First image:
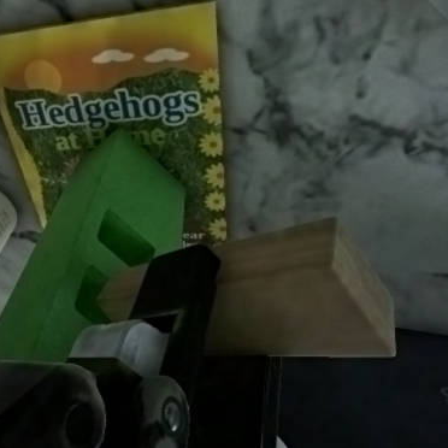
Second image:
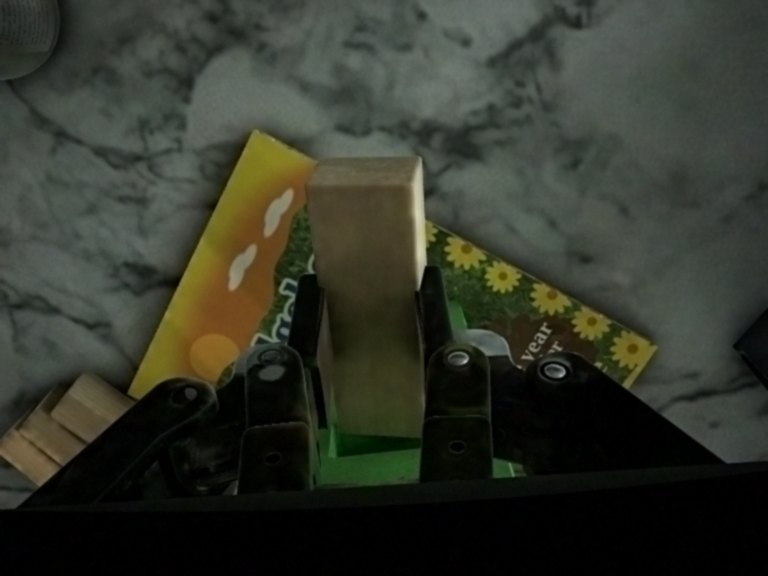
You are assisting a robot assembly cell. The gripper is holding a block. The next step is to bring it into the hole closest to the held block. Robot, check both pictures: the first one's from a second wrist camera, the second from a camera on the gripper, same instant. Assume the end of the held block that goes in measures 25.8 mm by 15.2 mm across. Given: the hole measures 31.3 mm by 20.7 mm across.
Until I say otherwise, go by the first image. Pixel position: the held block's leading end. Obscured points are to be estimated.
(126, 312)
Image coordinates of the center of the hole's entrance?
(112, 308)
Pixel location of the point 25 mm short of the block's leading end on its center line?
(180, 304)
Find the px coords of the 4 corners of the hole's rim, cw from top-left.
(88, 261), (146, 308), (139, 359), (72, 309)
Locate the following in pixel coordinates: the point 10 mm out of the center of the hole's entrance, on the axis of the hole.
(132, 299)
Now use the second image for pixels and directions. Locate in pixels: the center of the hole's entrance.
(383, 434)
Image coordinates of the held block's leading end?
(386, 419)
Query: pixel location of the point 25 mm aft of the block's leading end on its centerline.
(378, 347)
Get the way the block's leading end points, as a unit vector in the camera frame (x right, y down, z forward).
[0.09, 0.85, 0.52]
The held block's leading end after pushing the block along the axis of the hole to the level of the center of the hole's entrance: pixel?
(389, 438)
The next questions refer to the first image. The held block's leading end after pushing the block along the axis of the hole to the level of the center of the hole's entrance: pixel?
(114, 317)
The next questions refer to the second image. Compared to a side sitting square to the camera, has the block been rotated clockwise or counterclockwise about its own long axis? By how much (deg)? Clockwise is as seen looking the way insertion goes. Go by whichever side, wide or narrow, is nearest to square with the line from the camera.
14° clockwise
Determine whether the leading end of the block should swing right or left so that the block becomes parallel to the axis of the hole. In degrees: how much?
1° right
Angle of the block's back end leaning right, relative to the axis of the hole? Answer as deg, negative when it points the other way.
1
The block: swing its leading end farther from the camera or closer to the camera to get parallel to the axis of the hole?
Closer
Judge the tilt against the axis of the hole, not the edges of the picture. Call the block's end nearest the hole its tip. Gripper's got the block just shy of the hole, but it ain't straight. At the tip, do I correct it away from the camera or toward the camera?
Toward
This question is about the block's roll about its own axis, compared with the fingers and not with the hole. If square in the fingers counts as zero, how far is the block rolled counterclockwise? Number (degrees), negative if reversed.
-11
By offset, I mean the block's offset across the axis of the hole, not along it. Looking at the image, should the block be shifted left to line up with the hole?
Yes
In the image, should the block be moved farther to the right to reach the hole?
No
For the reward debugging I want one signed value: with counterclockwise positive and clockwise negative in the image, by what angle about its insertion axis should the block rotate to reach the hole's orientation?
12°
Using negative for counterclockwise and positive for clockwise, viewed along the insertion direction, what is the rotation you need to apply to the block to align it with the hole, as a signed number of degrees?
-12°
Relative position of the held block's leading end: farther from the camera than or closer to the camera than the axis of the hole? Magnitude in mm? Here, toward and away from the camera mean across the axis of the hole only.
2.8 mm closer
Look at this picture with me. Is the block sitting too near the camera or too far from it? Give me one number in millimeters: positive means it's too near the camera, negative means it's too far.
+2.8 mm
